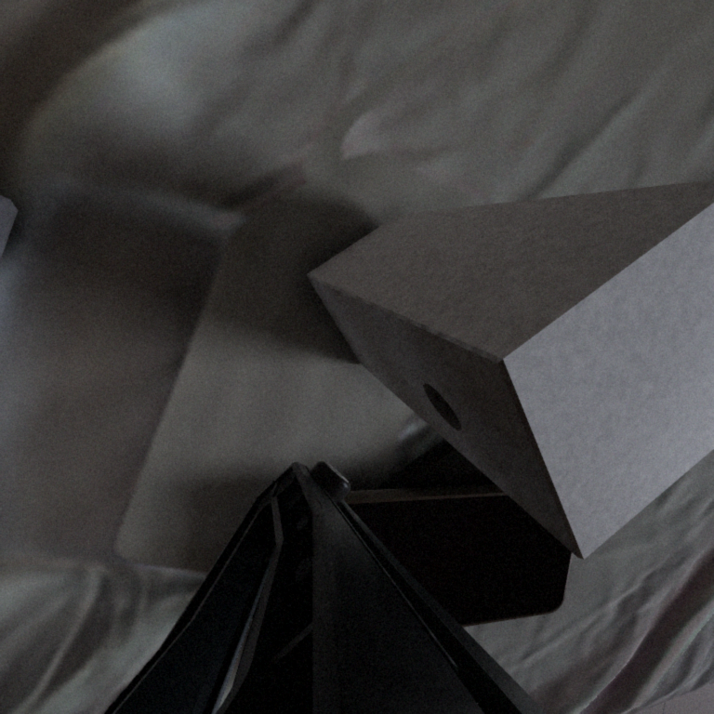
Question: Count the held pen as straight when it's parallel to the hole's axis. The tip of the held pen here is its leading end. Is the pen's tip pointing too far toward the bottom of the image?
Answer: No
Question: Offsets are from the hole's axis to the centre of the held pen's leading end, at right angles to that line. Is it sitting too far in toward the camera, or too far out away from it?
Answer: Too far in toward the camera
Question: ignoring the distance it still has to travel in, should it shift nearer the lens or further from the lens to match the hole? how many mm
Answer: further from the lens, 2.1 mm
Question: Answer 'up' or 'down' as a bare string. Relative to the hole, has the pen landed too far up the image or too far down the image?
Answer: up
